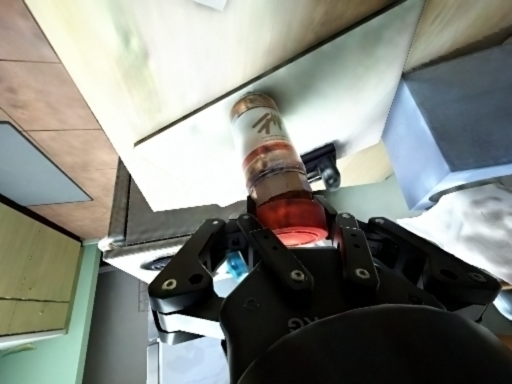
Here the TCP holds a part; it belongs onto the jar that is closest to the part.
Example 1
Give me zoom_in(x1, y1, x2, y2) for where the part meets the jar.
zoom_in(240, 160, 350, 270)
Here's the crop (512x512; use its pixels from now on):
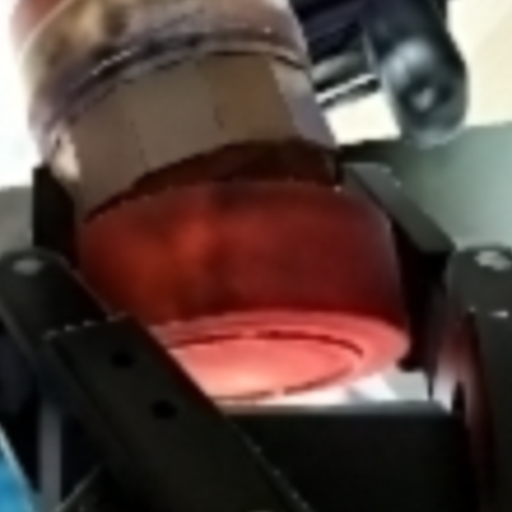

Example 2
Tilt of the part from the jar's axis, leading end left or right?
Right

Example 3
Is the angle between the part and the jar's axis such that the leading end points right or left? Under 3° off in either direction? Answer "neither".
Right

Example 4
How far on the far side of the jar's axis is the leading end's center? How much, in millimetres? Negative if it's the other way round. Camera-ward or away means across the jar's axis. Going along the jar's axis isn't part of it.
1.2

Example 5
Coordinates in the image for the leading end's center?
[222, 252]

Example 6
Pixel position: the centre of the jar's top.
[210, 214]

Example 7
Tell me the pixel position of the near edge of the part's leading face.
[199, 183]

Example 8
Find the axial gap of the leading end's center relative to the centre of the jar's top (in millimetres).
6.9 mm

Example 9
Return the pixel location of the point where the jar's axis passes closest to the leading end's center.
[222, 249]

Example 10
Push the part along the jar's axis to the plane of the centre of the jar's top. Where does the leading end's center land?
[210, 217]

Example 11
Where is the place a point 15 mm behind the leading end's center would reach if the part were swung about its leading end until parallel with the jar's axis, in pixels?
[252, 335]
